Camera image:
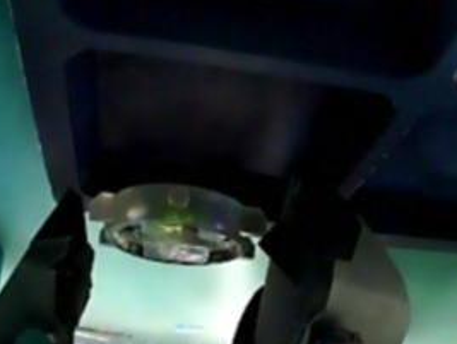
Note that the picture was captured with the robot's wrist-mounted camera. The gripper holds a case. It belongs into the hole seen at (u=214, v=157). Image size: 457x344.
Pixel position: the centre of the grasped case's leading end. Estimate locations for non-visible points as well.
(179, 209)
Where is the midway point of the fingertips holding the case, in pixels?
(177, 218)
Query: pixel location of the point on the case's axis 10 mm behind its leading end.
(175, 246)
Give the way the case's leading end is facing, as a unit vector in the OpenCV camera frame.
[0.06, -0.89, 0.45]
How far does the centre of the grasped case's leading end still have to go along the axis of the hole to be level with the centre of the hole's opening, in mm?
2 mm
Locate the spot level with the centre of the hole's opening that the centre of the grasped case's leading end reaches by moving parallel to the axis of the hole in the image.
(180, 201)
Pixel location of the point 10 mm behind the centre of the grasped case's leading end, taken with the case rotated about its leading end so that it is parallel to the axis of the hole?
(175, 246)
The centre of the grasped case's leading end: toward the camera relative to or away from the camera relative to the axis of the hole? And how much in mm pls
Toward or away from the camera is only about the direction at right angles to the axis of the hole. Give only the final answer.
Away, 25 mm
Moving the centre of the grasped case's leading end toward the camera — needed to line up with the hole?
Yes
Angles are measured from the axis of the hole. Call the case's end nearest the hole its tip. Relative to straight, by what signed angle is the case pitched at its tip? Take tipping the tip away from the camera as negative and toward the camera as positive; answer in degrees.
+1.9°
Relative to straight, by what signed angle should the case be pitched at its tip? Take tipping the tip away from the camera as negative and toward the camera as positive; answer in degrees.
-1.9°
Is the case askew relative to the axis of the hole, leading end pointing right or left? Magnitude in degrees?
Right, 0.1°
